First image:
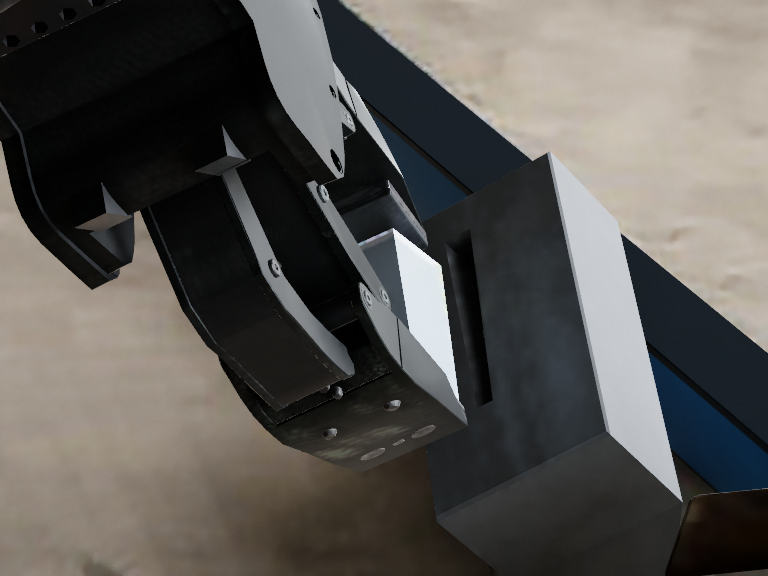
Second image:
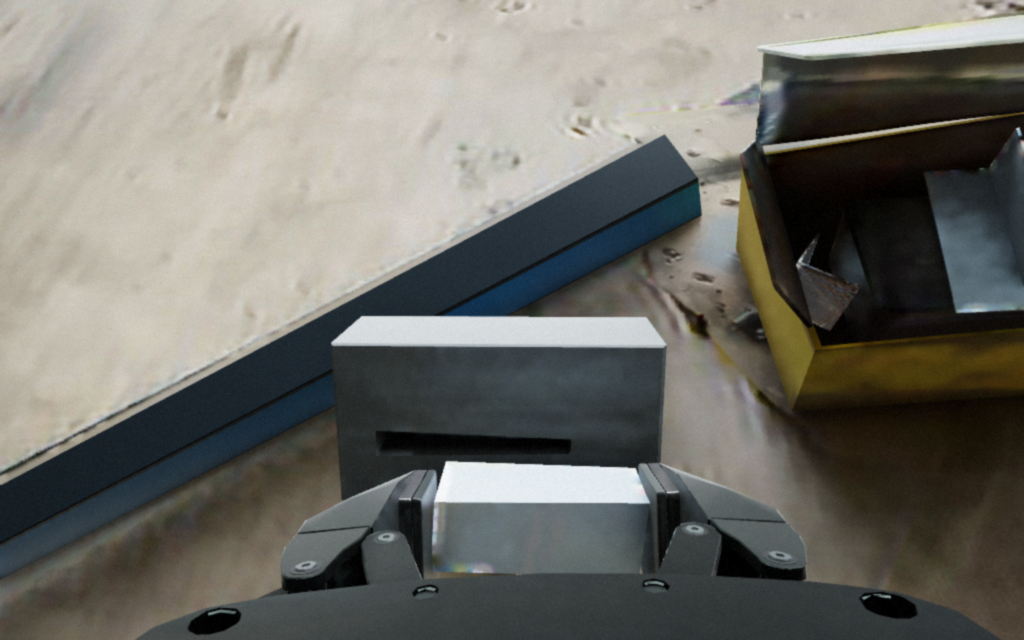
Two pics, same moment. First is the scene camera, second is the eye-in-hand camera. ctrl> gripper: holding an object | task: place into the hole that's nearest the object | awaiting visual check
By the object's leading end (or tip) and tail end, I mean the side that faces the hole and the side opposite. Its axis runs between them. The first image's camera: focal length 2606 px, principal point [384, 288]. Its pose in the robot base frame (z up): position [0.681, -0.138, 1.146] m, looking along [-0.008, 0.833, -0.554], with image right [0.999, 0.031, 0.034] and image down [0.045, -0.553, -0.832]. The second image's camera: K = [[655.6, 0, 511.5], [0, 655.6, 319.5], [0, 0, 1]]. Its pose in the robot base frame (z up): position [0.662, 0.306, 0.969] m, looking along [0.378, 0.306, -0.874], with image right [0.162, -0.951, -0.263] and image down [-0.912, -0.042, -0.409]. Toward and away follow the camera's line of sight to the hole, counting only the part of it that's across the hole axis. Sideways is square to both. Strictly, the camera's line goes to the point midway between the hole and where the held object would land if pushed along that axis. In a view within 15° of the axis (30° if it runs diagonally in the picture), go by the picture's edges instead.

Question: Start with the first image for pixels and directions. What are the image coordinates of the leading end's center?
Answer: [450, 342]

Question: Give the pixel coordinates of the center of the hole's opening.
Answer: [473, 315]

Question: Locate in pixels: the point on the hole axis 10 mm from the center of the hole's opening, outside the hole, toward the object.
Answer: [450, 294]

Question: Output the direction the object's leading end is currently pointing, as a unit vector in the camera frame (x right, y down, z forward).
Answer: [0.57, 0.52, 0.64]

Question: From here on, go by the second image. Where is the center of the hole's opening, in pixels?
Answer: [472, 442]

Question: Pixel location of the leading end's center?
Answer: [540, 465]

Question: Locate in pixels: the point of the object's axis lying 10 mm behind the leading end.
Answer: [539, 484]

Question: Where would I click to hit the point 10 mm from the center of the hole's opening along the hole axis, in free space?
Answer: [469, 458]

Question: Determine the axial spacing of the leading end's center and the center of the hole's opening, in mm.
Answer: 14.5

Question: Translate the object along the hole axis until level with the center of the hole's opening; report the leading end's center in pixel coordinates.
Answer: [539, 442]

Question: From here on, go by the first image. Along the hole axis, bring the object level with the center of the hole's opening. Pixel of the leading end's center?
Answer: [484, 373]

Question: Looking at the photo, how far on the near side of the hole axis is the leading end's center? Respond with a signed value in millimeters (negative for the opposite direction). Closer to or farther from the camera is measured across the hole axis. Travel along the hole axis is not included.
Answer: 16.3

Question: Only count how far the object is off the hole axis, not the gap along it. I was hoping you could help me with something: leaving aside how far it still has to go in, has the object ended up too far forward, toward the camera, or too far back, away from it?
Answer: forward
